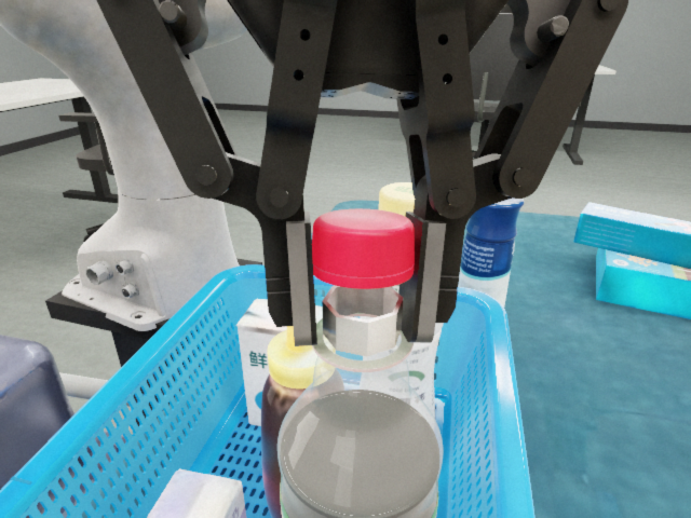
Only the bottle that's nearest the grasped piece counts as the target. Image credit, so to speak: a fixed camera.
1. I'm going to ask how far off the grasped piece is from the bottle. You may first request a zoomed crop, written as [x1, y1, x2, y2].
[270, 190, 440, 360]
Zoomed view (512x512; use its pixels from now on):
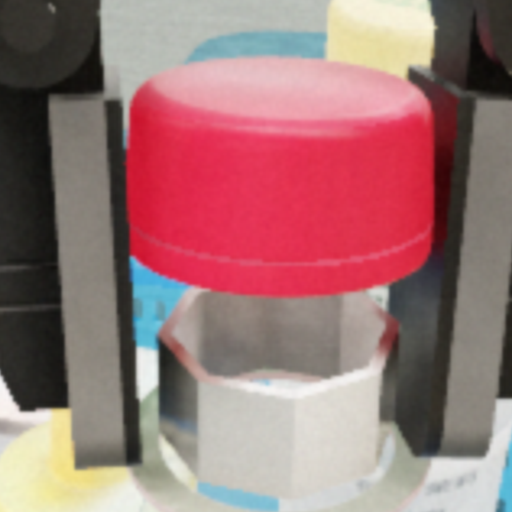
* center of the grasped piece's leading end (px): (276, 240)
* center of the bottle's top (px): (279, 328)
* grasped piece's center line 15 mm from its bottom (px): (280, 95)
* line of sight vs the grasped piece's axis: 70°
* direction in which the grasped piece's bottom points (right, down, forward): [-0.02, 0.95, 0.32]

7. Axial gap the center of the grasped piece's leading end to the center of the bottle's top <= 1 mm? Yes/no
no
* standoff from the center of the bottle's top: 10 mm
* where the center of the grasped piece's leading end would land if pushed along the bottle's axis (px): (274, 327)

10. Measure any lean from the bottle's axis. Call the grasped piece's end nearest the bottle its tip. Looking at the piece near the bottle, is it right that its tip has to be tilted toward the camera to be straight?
No

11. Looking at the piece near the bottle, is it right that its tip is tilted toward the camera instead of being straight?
Yes

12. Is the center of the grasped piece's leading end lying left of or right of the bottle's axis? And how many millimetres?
left, 1 mm
